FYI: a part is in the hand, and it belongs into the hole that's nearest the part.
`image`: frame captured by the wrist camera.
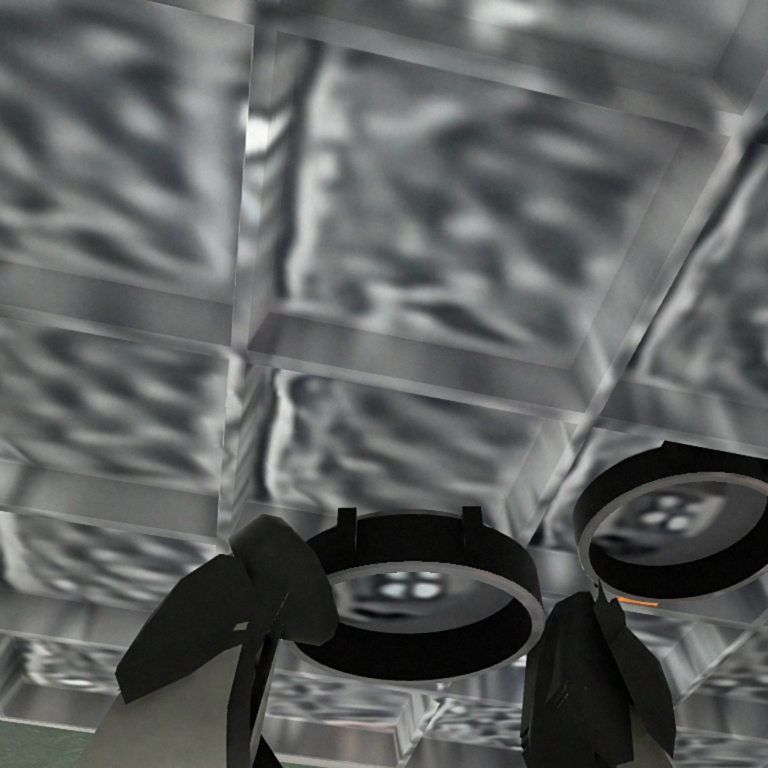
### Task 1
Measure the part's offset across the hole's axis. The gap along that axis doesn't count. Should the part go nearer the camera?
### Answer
No
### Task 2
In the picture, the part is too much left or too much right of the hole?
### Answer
Too much right
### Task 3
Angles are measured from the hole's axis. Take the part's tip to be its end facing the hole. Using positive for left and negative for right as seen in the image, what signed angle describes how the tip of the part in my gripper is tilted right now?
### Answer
2°
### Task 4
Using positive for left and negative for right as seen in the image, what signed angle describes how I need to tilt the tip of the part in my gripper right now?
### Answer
-2°
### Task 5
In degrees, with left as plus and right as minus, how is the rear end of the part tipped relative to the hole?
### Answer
-2°
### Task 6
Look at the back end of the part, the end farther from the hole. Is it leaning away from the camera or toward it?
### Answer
Away
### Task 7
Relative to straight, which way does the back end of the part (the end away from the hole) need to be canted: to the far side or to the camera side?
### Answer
Camera side
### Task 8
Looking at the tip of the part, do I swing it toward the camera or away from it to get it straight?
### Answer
Away
